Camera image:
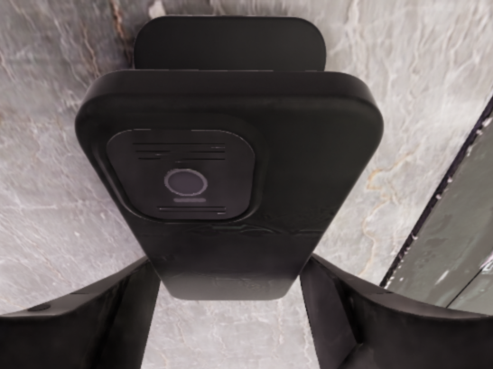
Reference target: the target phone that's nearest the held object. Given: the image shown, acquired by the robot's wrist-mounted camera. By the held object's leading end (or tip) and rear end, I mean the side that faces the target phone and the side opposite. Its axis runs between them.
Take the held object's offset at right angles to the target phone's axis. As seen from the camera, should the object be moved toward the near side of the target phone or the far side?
near
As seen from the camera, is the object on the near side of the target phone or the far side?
far
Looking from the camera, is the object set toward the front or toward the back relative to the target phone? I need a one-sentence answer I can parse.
It is set toward the back.
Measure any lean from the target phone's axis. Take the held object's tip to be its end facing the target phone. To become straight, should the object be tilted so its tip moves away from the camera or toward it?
It should be tilted so its tip moves away from the camera.
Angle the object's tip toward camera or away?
away
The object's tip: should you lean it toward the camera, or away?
away
